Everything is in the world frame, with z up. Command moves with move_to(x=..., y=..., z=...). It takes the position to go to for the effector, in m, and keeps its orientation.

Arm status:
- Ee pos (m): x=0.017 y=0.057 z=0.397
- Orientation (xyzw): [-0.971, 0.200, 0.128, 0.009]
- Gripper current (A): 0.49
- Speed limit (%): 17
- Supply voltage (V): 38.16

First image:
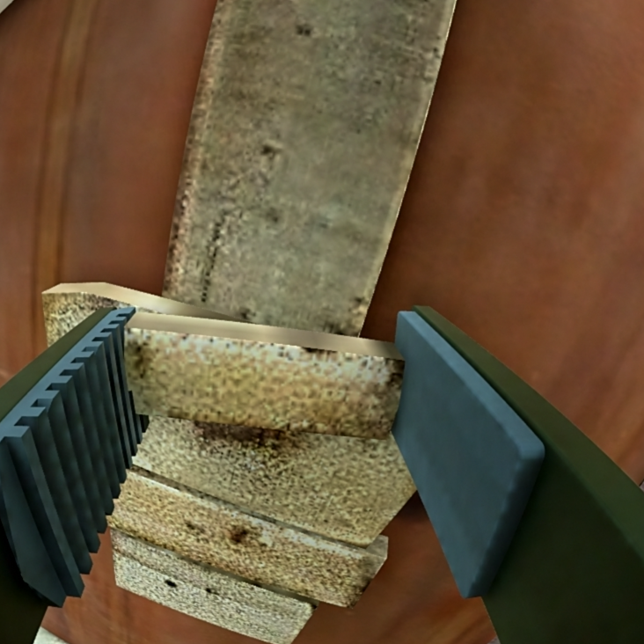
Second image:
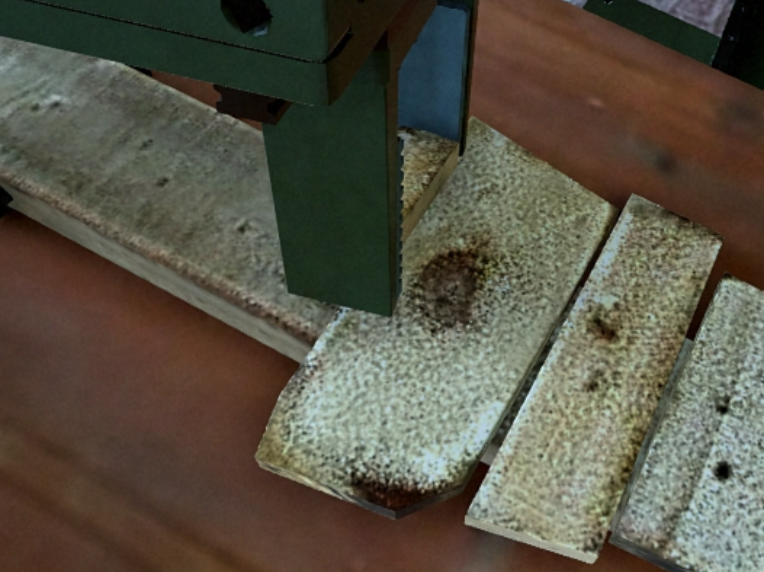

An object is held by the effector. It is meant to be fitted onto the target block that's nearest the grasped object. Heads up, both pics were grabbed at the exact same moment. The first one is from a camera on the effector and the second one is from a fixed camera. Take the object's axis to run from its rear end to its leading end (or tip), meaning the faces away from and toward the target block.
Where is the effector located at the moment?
x=0.017 y=0.057 z=0.397

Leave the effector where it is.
move_to(x=0.017, y=0.057, z=0.397)

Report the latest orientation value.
[-0.971, 0.200, 0.128, 0.009]

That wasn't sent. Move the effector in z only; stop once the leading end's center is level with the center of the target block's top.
move_to(x=0.017, y=0.057, z=0.387)
